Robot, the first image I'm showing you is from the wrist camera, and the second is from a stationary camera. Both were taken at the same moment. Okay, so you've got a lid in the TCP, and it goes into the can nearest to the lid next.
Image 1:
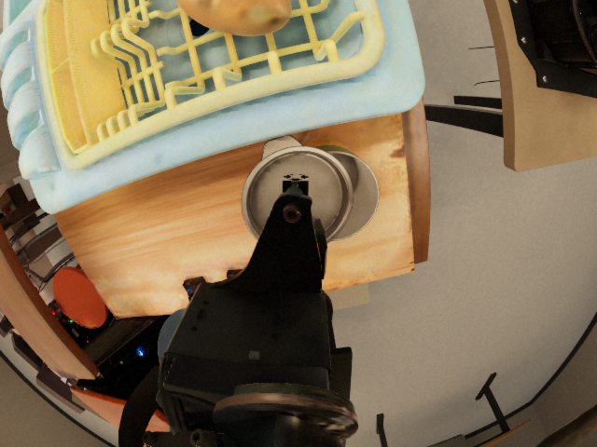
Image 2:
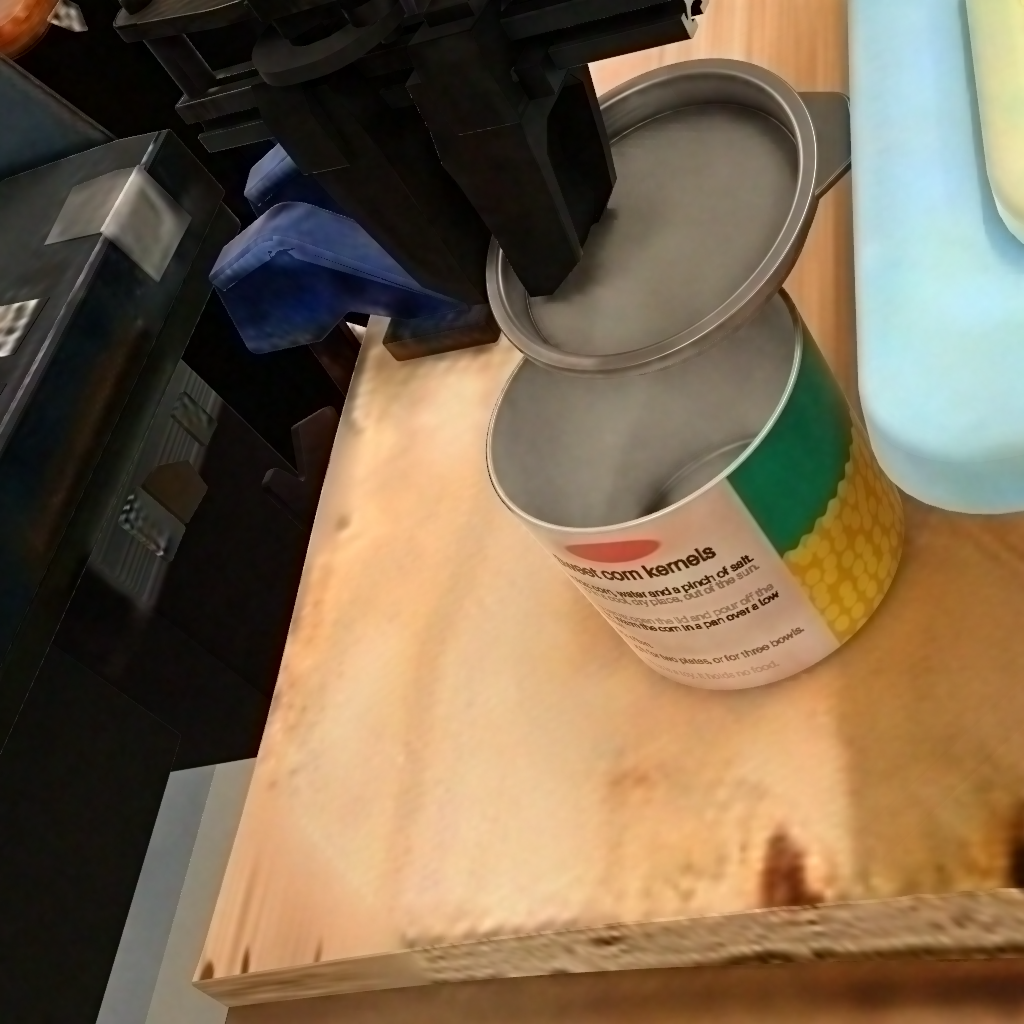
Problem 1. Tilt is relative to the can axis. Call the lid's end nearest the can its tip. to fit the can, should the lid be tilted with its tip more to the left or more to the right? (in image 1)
right
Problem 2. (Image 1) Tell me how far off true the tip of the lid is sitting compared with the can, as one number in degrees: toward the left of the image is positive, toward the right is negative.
10°
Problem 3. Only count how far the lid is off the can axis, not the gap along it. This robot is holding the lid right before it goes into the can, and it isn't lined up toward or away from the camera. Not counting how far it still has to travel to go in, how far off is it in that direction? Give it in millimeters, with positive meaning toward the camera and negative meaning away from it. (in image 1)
+10.2 mm
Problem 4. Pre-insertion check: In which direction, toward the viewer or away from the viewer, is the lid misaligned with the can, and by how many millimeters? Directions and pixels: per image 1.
Toward the viewer, 10.2 mm
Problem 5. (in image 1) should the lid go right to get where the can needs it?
yes
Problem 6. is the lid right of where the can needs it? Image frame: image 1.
no
